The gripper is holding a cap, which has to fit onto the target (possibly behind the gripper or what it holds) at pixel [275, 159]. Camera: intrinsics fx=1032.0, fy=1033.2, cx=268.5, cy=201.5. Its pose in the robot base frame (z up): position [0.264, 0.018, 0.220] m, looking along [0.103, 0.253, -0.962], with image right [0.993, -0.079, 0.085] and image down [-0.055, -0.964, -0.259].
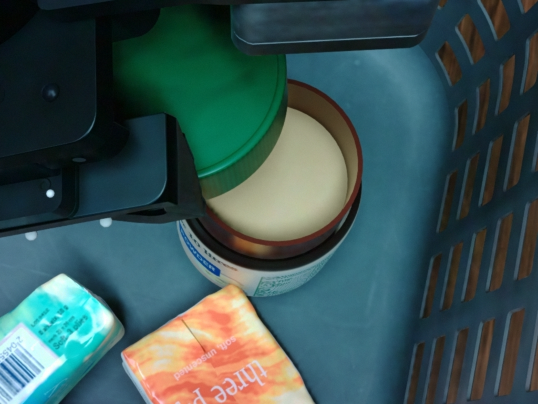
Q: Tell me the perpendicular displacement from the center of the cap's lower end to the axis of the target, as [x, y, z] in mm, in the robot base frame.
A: [32.5, -11.5, 0.0]
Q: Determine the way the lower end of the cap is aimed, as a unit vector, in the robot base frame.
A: [0.10, 0.01, -1.00]
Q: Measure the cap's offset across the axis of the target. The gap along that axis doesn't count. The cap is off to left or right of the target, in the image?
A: Left
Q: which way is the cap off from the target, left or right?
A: left
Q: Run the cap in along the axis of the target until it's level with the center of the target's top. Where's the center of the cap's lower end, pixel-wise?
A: (176, 131)
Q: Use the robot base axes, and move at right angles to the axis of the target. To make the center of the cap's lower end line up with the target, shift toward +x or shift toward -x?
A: +x
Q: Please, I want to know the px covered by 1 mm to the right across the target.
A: 3.0
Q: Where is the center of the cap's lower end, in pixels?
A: (175, 96)
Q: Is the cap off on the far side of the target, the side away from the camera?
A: Yes
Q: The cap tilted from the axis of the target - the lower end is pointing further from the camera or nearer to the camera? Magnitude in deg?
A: Further, 1.7°
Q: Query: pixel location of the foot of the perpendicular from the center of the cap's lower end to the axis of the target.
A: (285, 127)
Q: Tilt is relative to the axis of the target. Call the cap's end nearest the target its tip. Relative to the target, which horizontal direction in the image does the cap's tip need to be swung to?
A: Left
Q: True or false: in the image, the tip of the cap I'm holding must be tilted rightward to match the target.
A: False
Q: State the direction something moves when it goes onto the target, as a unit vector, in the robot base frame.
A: [0.00, 0.00, -1.00]
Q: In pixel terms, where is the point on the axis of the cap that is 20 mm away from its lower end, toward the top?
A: (168, 72)
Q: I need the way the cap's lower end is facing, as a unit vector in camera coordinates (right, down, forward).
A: [0.01, 0.24, 0.97]
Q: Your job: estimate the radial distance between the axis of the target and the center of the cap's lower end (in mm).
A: 34.4 mm
